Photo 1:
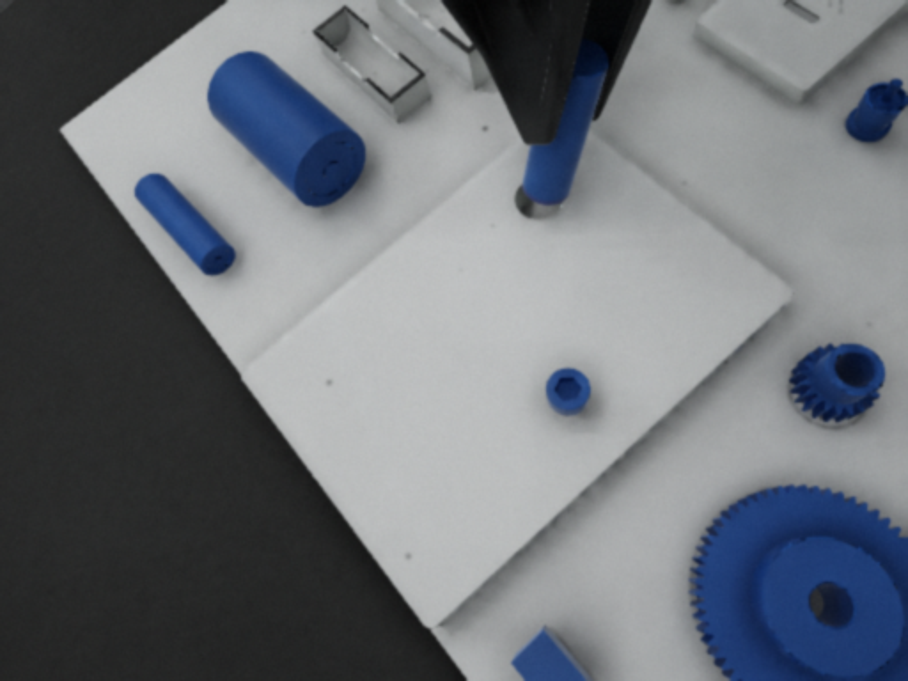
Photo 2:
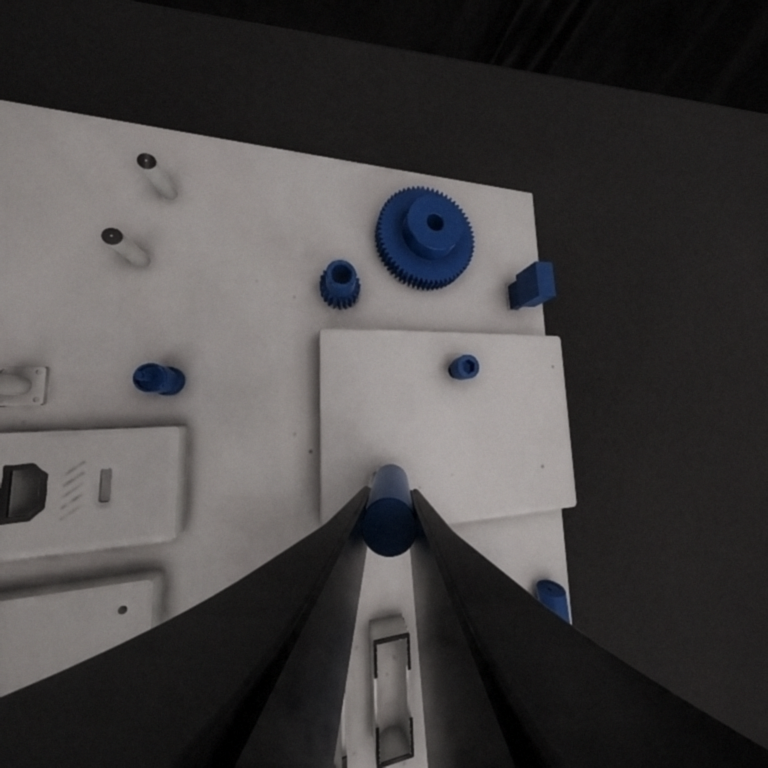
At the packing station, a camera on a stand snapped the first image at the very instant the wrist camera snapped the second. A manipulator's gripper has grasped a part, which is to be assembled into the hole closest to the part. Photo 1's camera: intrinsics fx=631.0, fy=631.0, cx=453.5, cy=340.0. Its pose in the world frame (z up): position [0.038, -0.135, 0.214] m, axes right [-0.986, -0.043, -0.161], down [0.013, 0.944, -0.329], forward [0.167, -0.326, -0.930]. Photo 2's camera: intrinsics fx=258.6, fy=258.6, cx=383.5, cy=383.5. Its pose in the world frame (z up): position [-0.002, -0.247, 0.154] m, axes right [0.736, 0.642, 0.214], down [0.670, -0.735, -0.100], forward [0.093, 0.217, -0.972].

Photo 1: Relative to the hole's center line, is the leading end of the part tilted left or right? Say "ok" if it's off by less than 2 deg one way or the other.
left

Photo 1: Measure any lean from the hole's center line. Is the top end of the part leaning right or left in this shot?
Right.

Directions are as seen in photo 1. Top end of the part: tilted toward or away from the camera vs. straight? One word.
away

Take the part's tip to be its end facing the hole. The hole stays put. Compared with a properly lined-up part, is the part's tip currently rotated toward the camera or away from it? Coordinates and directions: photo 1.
The tip is rotated 9° toward the camera.

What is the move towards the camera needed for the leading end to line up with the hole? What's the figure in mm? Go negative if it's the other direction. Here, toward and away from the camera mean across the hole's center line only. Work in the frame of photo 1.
-3.7

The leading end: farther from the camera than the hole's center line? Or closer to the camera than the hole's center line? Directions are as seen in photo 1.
closer
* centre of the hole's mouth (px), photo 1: (539, 197)
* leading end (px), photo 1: (546, 187)
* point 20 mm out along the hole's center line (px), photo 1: (536, 163)
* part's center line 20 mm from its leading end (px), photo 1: (557, 141)
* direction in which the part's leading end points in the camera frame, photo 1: [-0.04, 0.47, 0.88]
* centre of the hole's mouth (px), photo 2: (384, 484)
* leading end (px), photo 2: (391, 481)
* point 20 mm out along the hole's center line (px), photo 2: (394, 496)
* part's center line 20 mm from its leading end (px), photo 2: (390, 494)
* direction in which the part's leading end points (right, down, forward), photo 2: [0.04, 0.11, 0.99]
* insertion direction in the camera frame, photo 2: [-0.21, 0.10, 0.97]
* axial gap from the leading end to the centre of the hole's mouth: 11.9 mm
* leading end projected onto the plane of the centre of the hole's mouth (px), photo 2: (385, 475)
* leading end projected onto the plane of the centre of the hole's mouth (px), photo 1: (547, 206)

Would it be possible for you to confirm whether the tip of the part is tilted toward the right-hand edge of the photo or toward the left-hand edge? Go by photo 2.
It is tilted toward the right-hand edge.

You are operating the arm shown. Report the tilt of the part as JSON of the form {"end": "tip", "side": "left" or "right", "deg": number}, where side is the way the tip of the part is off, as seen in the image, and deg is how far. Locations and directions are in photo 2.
{"end": "tip", "side": "right", "deg": 15}

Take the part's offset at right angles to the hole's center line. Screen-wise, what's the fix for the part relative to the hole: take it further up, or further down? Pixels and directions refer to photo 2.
Take it further down on the screen.
